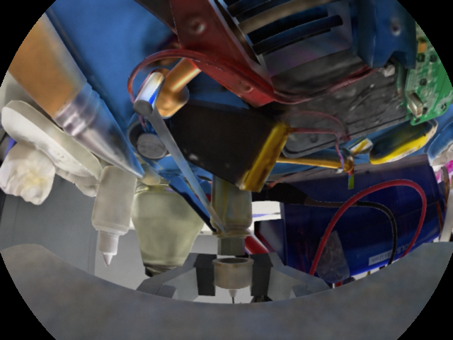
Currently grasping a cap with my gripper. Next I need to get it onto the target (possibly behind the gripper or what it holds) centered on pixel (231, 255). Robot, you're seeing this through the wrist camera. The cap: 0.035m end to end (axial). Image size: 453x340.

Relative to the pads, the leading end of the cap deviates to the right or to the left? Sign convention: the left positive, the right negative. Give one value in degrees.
0

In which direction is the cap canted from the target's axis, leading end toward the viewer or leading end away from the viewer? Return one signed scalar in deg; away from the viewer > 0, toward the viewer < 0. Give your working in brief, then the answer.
Leading end at (232,260)
20 mm back along its center line: (232,297)
If it were straight, that would be at (232,299)
The difference has a component of 1.1 px away from the viewer
At about 0.57 px/mm, that's 1.1 / 0.57 = 1.9 mm
Its tail end leans asin(1.9 / 20) = 5° that way, so its leading end points toward the viewer
So: -5
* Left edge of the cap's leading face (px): (212,260)
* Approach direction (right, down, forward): [0.01, -0.89, 0.45]
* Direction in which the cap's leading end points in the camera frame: [0.00, -0.93, 0.37]
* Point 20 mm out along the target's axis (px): (231,292)
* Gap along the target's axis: 2.5 mm
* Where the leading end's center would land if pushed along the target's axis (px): (233,255)
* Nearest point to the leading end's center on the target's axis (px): (231,259)
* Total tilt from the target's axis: 5°
